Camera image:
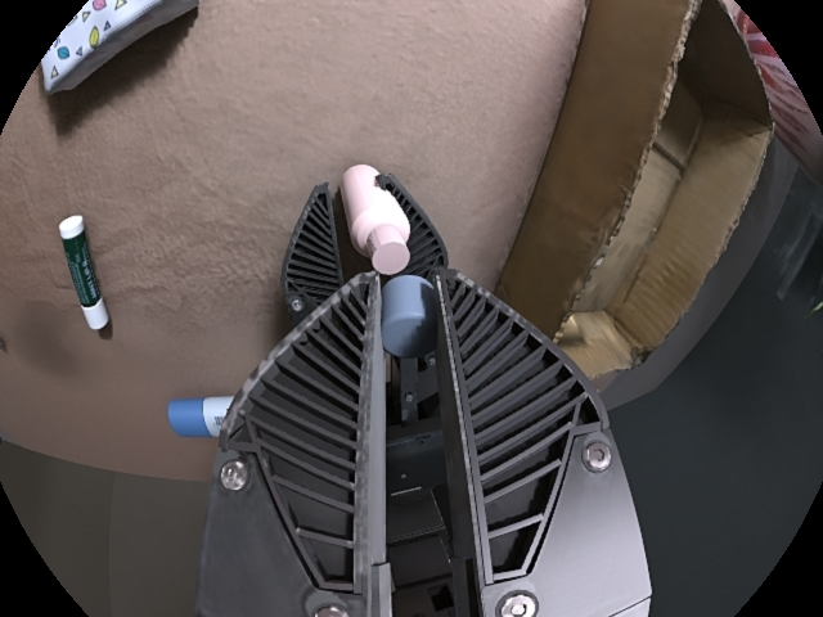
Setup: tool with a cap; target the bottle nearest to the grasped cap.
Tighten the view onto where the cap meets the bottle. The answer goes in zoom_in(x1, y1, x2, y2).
zoom_in(310, 200, 470, 360)
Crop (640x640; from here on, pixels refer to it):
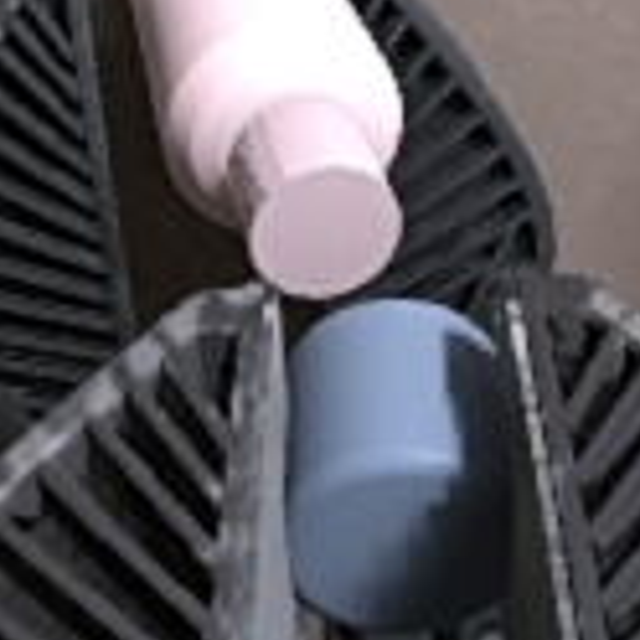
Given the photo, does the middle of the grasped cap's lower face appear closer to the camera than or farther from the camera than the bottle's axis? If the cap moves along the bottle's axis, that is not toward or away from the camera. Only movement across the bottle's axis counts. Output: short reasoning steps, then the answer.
Leading end at x=393, y=388, bottle at x=326, y=234
Gap along the axis ≈ 16.2 mm
Pushed straight on, it lands at x=338, y=252
Its miss has a component of 21.2 px farther from the camera
Scale that way ≈ 10.84 px/mm
Offset = 21.2 / 10.84 = 2.0 mm
Answer: farther
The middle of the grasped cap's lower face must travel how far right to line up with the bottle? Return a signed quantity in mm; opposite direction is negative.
-0.4
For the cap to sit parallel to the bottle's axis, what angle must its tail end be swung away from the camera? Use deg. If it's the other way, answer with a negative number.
5
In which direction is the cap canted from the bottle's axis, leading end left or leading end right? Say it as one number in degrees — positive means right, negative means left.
12
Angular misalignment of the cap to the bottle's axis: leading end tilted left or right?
right
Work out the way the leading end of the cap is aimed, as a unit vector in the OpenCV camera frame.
[-0.04, -0.66, 0.75]
